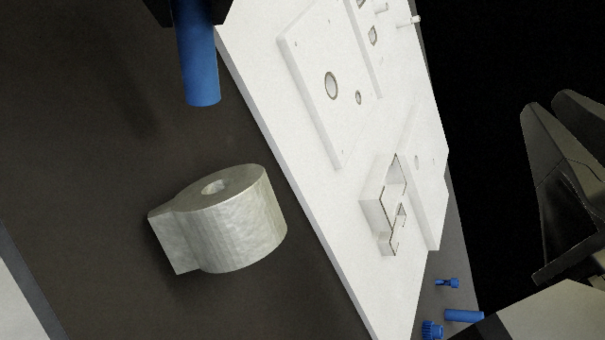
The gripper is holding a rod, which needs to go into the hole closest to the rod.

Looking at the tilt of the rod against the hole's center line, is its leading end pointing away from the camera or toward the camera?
away

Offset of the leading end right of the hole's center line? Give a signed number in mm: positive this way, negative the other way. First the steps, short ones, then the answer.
Leading end at [203, 101], hole at [217, 185]
Gap along the axis ≈ 36.6 mm
Pushed straight in, it lands at [235, 178]
Its miss has a component of 19.9 px right
Scale that way ≈ 2.26 px/mm
Offset = 19.9 / 2.26 = 8.8 mm
=> 8.8

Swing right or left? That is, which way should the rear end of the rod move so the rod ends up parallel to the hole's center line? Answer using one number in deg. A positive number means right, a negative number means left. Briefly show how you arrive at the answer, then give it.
Leading end at [203, 101]
30 mm back along its center line: [194, 28]
If it were straight, that would be at [173, 30]
The difference has a component of 18.5 px right
At about 2.6 px/mm, that's 18.5 / 2.6 = 7.1 mm
Its rear end leans asin(7.1 / 30) = 14° that way, so its leading end points left
=> -14
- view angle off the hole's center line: 72 deg
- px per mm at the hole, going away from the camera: 0.7
